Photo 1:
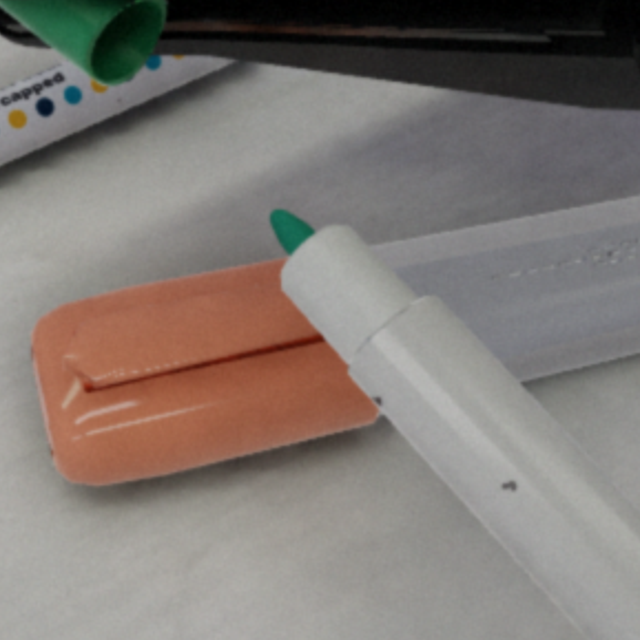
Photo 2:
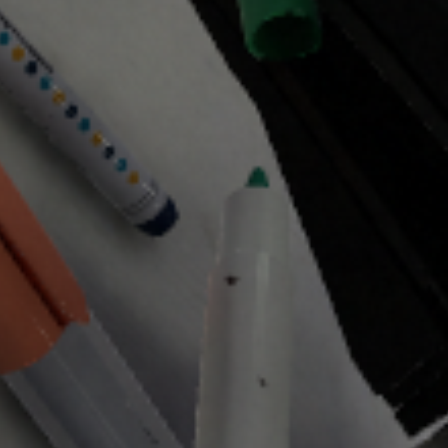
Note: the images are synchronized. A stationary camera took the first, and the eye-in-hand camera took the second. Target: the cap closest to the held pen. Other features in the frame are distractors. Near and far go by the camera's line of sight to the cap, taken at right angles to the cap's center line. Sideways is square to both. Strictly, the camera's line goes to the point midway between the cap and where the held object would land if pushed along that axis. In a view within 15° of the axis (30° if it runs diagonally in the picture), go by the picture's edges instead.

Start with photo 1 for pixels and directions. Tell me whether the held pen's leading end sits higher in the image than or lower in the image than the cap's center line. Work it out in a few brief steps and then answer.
Leading end at (272, 211), cap at (127, 41)
Gap along the axis ≈ 22.9 mm
Pushed straight in, it lands at (123, 93)
Its miss has a component of 44.1 px down in the image
Scale that way ≈ 9.32 px/mm
Offset = 44.1 / 9.32 = 4.7 mm
=> lower
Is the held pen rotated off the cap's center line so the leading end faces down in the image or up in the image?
up
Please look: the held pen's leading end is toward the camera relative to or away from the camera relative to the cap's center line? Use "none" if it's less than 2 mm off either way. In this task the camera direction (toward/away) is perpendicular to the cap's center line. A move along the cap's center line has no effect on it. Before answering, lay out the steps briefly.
Photo 1: leading end at (272, 211), cap at (127, 41)
Photo 2: leading end at (258, 168), cap at (285, 37)
Let g be the gap along the axis, d the offset away from photo 1's camera, and s the offset downward in photo 1
s ≈ 4.7 mm
In photo 1 it looks 22.5 mm out along the axis: 0.84 g + 0.54 d - 0.01 s = 22.5
In photo 2 it looks -7.4 mm across the axis (right is positive): -0.61 d - 0.79 s = -7.4
Solving: g = 23.0 mm, d = 6.0 mm
=> away
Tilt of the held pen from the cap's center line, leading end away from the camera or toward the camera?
toward
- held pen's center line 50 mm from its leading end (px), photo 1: (615, 582)
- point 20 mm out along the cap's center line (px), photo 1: (260, 143)
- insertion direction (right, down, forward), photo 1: [-0.74, -0.53, 0.41]
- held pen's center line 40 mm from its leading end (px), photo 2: (243, 417)
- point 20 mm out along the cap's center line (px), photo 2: (304, 136)
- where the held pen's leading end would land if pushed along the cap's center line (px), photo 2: (239, 53)
